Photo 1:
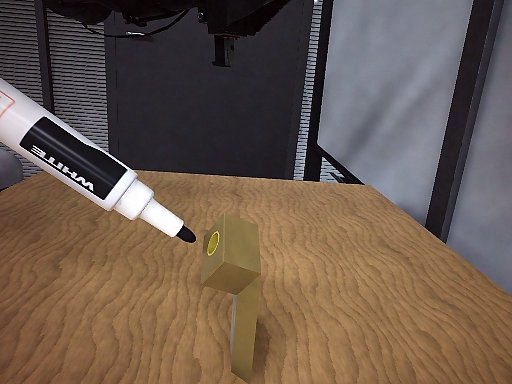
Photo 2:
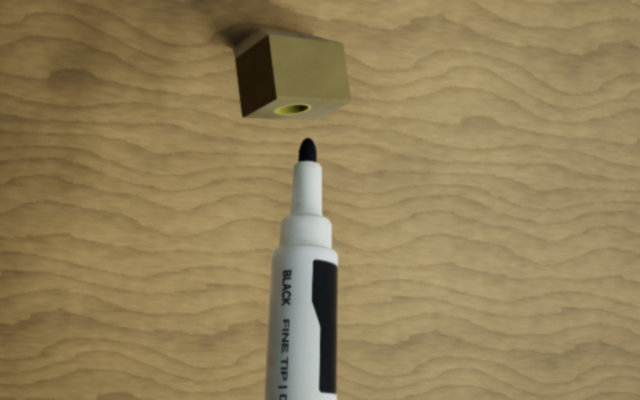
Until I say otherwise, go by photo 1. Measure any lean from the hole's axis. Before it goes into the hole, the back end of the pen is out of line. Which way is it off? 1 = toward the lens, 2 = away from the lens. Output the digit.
2
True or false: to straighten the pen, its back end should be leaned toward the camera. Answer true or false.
true
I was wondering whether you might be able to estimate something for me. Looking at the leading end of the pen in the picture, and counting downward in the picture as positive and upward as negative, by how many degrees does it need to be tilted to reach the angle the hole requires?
-14.8°
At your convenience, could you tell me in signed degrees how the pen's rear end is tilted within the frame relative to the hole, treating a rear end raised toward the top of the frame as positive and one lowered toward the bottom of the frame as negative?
+14.8°
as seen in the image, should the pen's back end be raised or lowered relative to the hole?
it should be lowered.
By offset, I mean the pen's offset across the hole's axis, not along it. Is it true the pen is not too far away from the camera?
Yes
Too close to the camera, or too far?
Too close.
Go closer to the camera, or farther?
Farther.
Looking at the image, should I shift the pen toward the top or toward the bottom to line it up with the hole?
Shift it toward the top of the image.
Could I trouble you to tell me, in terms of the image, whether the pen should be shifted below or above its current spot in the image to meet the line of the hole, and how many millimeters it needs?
Above, 1.2 mm
